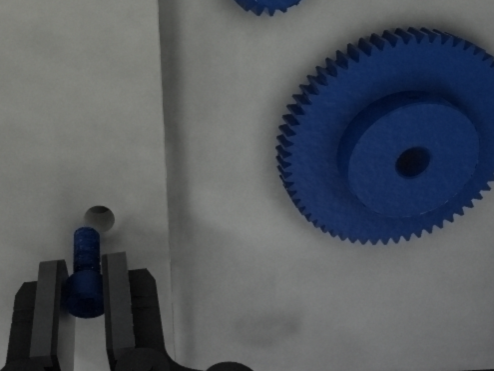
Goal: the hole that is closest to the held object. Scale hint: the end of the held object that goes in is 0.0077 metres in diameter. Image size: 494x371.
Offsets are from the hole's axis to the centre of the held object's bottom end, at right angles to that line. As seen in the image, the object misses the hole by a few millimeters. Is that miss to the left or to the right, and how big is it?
To the left, 3.7 mm
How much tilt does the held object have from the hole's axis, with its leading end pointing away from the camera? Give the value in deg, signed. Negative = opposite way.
-18
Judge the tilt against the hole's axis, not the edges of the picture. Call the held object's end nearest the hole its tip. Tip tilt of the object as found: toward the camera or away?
As found, the tip is tilted 18° toward the camera.
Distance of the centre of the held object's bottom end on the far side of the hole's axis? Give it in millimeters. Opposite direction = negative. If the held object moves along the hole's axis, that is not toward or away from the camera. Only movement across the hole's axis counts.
3.9
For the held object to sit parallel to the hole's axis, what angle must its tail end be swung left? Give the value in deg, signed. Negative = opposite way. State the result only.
1
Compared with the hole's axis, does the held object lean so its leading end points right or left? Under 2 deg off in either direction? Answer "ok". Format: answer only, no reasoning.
ok
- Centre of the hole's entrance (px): [99, 219]
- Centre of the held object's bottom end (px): [86, 235]
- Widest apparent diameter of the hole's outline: 30 px
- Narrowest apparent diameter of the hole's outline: 27 px
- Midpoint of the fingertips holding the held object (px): [87, 297]
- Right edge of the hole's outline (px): [114, 219]
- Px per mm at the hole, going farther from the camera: 3.0
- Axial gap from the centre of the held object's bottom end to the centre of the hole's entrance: 2.3 mm
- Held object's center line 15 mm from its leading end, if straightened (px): [86, 260]
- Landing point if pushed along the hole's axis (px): [86, 231]
